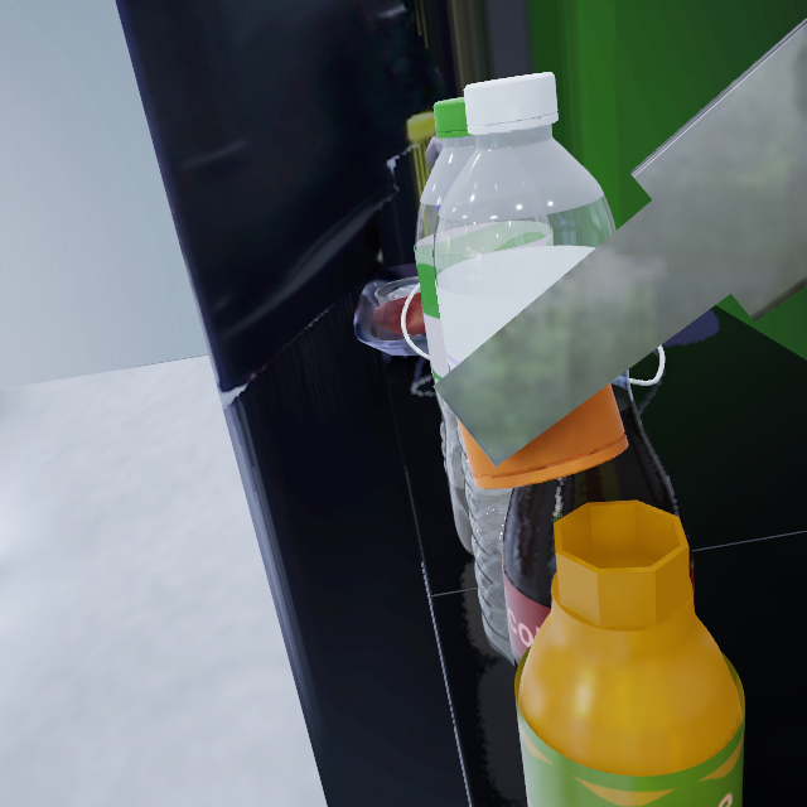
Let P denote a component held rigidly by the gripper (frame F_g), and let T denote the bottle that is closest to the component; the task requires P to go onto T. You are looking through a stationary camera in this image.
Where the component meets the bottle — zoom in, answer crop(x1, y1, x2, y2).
crop(410, 270, 800, 660)
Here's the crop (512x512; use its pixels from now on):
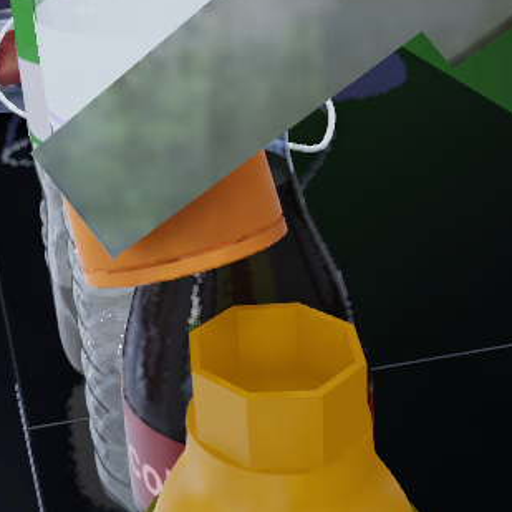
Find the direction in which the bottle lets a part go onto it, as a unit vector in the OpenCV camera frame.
[0.15, 0.91, 0.39]
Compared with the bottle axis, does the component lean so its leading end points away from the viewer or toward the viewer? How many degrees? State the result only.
Toward, 18.6 degrees
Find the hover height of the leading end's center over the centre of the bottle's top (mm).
11 mm
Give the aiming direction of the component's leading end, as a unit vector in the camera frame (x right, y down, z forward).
[0.28, 0.96, 0.04]
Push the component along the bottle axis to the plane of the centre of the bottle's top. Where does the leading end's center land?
(190, 318)
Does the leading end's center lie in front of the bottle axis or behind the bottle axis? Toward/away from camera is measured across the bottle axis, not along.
Behind
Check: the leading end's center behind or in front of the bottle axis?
Behind
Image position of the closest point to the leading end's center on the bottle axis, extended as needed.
(270, 283)
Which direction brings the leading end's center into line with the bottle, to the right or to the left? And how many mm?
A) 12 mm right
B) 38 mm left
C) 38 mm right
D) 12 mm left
A
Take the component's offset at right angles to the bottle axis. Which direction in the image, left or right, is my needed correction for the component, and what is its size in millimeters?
Right, 12 mm
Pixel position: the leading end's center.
(185, 258)
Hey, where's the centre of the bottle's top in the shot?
(273, 347)
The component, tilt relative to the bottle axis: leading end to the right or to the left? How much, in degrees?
Right, 11.8 degrees
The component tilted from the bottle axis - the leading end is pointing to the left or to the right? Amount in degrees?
Right, 11.8 degrees
